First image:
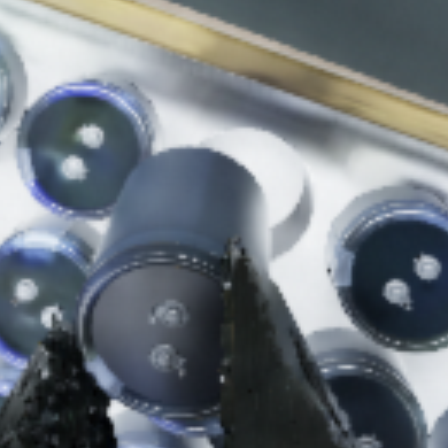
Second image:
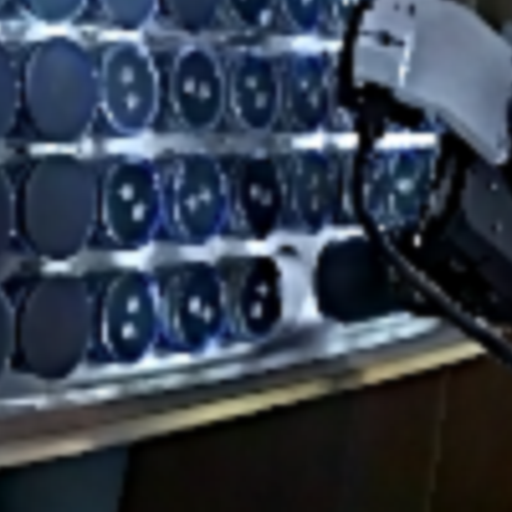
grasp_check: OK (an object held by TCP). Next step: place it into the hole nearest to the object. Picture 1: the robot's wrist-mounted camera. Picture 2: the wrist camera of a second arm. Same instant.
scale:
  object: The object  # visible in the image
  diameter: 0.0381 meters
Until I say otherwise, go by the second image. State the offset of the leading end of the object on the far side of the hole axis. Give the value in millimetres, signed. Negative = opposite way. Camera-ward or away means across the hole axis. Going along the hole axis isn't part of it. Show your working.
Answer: The second image: leading end at (342, 283), hole at (284, 288)
The first image: leading end at (193, 214), hole at (244, 196)
Let g be the gap along the axis, d the offset away from the second image's camera, and s the offset downward in the second image
s ≈ -4.2 mm
In the second image it looks 29.5 mm out along the axis: 0.81 g + 0.59 d = 29.5
In the first image it looks -13.0 mm across the axis (right is positive): -0.89 d + 0.45 s = -13.0
Solving: g = 27.3 mm, d = 12.5 mm
Answer: 12.5

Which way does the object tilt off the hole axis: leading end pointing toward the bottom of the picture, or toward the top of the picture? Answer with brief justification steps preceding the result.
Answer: Leading end at (342, 283)
30 mm back along its center line: (389, 270)
If it were straight, that would be at (392, 286)
The difference has a component of 15.9 px toward the top of the picture
At about 2.38 px/mm, that's 15.9 / 2.38 = 6.7 mm
Its back end leans asin(6.7 / 30) = 13° that way, so its leading end points toward the bottom of the picture
Answer: down

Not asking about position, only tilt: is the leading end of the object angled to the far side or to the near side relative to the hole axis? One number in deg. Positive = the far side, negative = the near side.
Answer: 4

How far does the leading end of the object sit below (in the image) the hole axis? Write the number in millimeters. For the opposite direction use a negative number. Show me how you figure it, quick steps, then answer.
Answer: Leading end at (342, 283), hole at (284, 288)
Gap along the axis ≈ 27.4 mm
Pushed straight in, it lands at (299, 280)
Its miss has a component of 9.3 px toward the top of the picture
Scale that way ≈ 2.22 px/mm
Offset = 9.3 / 2.22 = 4.2 mm
Answer: -4.2

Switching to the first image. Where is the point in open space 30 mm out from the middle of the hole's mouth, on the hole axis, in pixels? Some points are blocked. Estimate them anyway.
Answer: (245, 225)

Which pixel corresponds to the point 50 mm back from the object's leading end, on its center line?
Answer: (168, 340)

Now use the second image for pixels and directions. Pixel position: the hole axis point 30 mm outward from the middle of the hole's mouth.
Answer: (332, 292)

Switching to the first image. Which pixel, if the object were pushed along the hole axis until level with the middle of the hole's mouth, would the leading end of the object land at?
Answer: (199, 189)

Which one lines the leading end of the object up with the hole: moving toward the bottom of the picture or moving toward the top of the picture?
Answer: down
